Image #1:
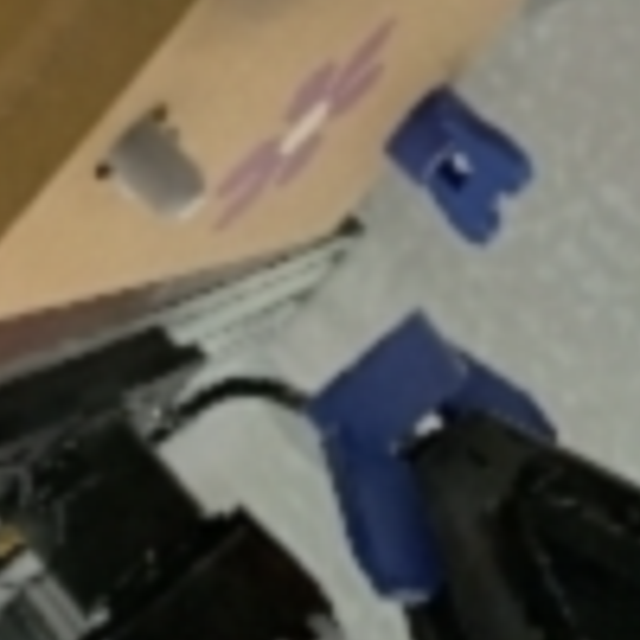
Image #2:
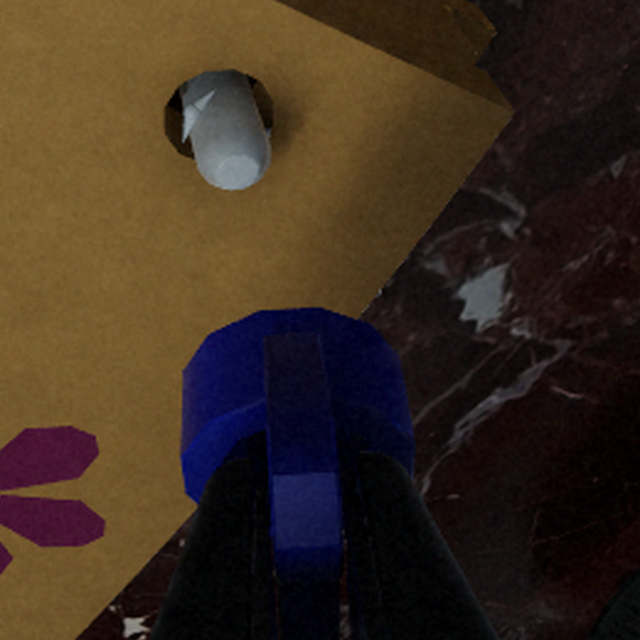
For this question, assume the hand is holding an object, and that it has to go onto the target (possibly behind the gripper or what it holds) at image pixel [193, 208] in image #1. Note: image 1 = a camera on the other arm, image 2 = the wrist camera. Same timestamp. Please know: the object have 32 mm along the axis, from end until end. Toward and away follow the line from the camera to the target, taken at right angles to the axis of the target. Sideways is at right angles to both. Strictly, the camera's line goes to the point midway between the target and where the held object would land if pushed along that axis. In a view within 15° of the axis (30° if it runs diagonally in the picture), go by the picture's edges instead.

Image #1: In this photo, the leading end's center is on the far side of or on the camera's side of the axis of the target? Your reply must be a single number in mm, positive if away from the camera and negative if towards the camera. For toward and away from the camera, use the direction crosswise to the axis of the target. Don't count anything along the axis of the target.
2.5
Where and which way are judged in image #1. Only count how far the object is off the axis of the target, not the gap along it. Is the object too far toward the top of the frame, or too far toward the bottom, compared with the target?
Too far toward the top
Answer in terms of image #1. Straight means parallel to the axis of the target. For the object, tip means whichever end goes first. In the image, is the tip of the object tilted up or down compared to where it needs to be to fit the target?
up
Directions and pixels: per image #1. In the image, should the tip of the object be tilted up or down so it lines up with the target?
down
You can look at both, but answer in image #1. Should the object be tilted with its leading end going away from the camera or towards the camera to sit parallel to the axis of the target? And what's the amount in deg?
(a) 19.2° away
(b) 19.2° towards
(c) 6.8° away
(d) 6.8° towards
c
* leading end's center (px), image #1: (358, 356)
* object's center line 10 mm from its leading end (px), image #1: (400, 412)
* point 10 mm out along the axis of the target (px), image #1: (239, 257)
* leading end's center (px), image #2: (292, 380)
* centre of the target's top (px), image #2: (238, 172)
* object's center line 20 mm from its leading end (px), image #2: (304, 538)
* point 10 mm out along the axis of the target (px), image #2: (253, 221)
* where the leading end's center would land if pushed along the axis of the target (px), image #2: (238, 198)
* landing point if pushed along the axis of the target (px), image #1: (210, 196)
